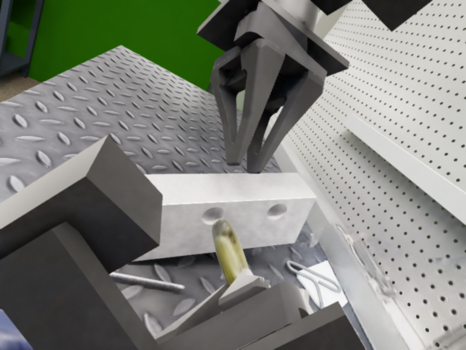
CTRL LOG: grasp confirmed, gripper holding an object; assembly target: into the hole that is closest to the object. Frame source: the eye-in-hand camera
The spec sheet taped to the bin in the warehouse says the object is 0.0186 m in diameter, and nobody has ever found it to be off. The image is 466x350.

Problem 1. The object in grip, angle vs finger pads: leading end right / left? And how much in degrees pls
0 degrees

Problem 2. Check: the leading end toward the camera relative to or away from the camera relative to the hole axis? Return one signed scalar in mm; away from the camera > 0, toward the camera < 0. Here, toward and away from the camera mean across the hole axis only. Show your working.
Leading end at (219, 222), hole at (213, 216)
Gap along the axis ≈ 12.6 mm
Pushed straight in, it lands at (215, 210)
Its miss has a component of 4.4 px toward the camera
Scale that way ≈ 0.84 px/mm
Offset = 4.4 / 0.84 = 5.2 mm
=> -5.2

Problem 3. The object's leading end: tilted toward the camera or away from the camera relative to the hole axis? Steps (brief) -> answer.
If it were straight, the object would be seen about 49° from end-on
It's seen about 58° from end-on
Its back end leans 58 - 49 = 9° away from the camera, so its leading end points toward the camera
=> Toward

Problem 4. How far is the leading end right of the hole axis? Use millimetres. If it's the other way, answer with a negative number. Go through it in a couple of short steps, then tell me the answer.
Leading end at (219, 222), hole at (213, 216)
Gap along the axis ≈ 12.6 mm
Pushed straight in, it lands at (215, 210)
Its miss has a component of 3.4 px right
Scale that way ≈ 1.24 px/mm
Offset = 3.4 / 1.24 = 2.7 mm
=> 2.7

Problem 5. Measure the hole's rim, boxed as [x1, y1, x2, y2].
[201, 207, 225, 224]

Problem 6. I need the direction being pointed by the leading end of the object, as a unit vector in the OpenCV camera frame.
[-0.32, -0.70, 0.64]
